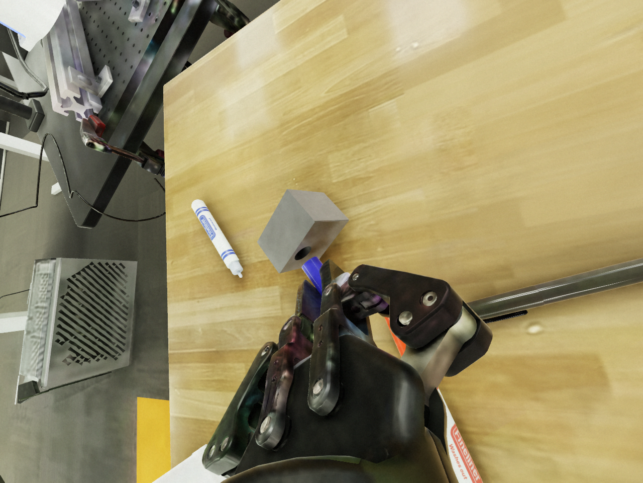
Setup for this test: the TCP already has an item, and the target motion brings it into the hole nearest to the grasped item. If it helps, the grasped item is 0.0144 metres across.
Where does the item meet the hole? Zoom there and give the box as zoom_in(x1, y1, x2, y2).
zoom_in(250, 220, 350, 320)
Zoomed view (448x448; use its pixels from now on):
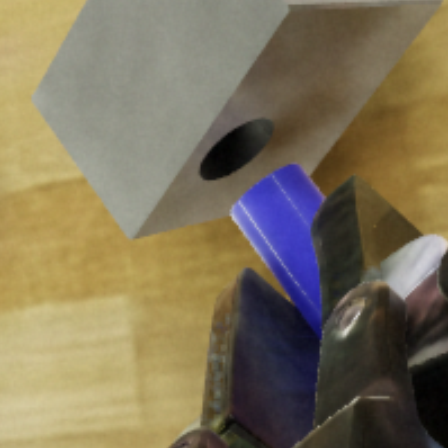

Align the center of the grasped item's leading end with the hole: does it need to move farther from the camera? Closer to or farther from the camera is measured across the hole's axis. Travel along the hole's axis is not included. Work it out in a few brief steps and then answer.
Leading end at (265, 189), hole at (237, 149)
Gap along the axis ≈ 7.5 mm
Pushed straight in, it lands at (240, 157)
Its miss has a component of 8.0 px farther from the camera
Scale that way ≈ 2.32 px/mm
Offset = 8.0 / 2.32 = 3.4 mm
So: No

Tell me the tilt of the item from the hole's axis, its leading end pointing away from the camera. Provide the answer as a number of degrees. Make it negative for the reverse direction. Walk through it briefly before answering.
If it were straight, the item would be seen about 69° from end-on
It's seen about 76° from end-on
Its rear end leans 76 - 69 = 7° farther from the camera, so its leading end points closer to the camera
So: -7

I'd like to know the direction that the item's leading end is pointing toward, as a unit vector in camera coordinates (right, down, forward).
[-0.59, -0.76, 0.28]

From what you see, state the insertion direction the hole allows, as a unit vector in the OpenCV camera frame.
[-0.59, -0.71, 0.39]

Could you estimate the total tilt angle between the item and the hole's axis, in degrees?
7
